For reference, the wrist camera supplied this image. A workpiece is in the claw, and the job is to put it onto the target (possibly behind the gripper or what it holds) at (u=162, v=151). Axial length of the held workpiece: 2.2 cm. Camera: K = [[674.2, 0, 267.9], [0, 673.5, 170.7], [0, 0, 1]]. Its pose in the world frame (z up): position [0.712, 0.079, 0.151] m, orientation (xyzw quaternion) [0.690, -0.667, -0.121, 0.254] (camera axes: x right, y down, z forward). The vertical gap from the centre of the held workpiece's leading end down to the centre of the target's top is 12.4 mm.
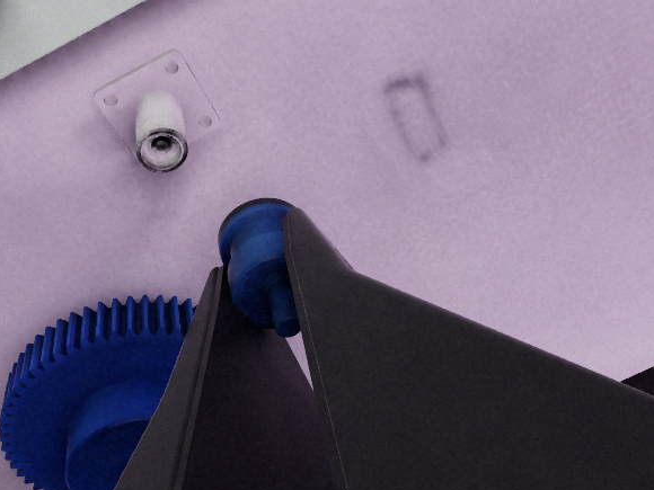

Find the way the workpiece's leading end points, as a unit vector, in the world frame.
[-0.05, -0.01, -1.00]
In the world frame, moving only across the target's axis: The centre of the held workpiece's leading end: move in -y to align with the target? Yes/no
no
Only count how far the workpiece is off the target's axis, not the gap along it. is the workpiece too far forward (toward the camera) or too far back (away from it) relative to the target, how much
too far back, 11.2 mm
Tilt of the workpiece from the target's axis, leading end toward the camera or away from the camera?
away
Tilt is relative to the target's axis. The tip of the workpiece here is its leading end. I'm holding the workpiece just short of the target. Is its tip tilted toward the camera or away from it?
Away from the camera.
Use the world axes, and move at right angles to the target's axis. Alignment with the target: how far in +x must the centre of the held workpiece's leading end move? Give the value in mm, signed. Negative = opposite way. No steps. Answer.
8.5
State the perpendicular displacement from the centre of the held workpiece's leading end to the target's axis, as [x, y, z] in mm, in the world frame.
[8.5, 15.2, 0.0]
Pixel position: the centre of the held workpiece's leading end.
(262, 235)
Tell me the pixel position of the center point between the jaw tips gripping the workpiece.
(282, 264)
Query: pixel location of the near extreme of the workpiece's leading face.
(256, 196)
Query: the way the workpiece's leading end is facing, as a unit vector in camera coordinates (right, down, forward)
[-0.16, -0.47, 0.87]
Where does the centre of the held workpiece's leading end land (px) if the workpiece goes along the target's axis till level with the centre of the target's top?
(250, 193)
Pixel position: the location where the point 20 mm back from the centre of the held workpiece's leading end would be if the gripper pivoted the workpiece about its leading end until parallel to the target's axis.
(287, 324)
